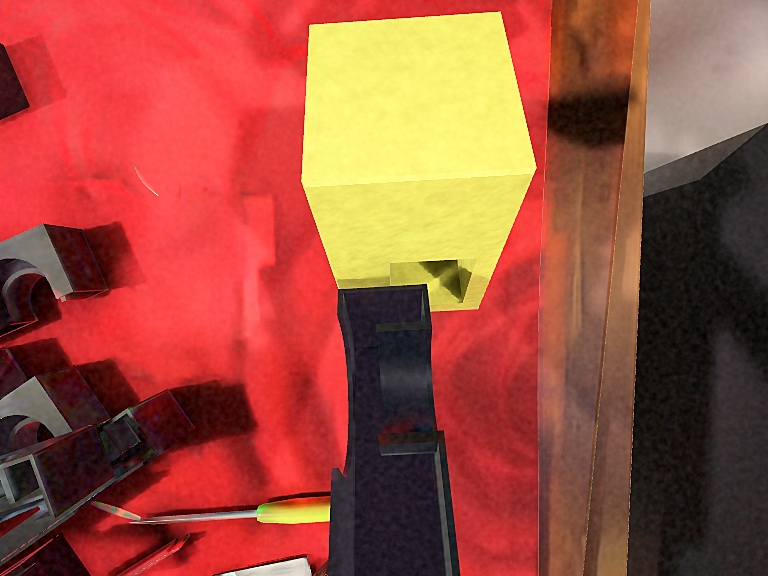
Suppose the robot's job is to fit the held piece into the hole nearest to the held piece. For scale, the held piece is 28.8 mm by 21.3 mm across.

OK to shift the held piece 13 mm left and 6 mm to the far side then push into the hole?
No. That move goes the wrong way. Swing the held piece's back end 12 deg to the far side, pivoting on its leading end. Move the held piece 13 mm right and 6 mm to the far side. Then push it straight in.
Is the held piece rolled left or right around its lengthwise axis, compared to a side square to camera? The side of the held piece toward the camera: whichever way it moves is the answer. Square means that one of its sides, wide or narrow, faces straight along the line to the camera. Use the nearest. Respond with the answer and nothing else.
Left
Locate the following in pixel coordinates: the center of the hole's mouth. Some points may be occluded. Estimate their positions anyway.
(429, 285)
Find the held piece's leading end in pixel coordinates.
(385, 318)
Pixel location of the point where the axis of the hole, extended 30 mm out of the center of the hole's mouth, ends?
(439, 390)
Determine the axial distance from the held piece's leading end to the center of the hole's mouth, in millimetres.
11 mm
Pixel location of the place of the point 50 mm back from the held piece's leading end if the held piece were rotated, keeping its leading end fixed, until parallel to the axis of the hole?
(394, 534)
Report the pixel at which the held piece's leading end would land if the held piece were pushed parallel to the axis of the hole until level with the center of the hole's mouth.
(384, 279)
